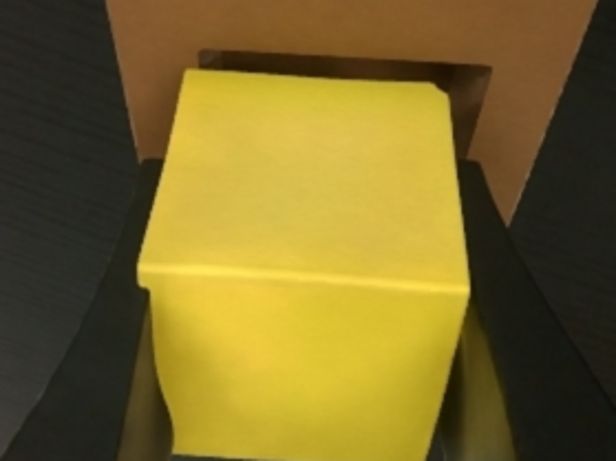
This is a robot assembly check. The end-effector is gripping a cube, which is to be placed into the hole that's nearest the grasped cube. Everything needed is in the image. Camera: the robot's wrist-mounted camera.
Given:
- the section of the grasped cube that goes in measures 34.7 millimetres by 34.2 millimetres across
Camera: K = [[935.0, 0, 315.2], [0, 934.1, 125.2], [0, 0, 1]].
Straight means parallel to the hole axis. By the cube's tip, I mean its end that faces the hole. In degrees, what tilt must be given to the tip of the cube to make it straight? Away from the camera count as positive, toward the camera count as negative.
-14.5°

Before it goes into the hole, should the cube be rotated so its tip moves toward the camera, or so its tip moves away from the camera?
It should be rotated so its tip moves toward the camera.

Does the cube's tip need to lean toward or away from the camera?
It needs to lean toward the camera.

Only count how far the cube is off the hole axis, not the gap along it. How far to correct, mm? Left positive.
-3.7 mm

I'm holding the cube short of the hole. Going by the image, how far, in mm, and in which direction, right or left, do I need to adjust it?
3.7 mm, right

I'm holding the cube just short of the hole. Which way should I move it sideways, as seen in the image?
Right.
